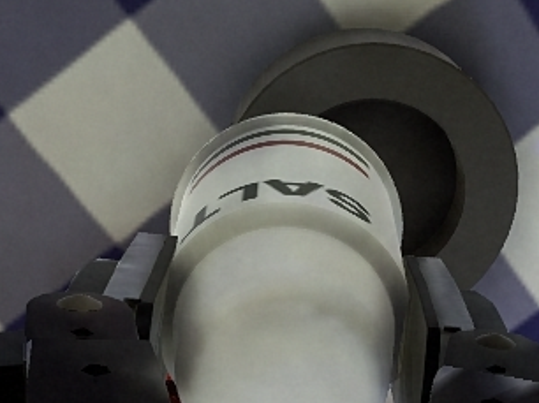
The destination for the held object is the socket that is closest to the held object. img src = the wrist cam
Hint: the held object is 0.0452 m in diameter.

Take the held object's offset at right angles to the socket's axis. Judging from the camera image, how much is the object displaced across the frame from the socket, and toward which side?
19 mm toward the left
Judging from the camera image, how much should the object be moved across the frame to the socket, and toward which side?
19 mm toward the right
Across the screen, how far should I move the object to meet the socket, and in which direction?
19 mm to the right
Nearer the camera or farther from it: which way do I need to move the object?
Farther from it.
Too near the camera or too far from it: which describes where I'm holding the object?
Too near the camera.
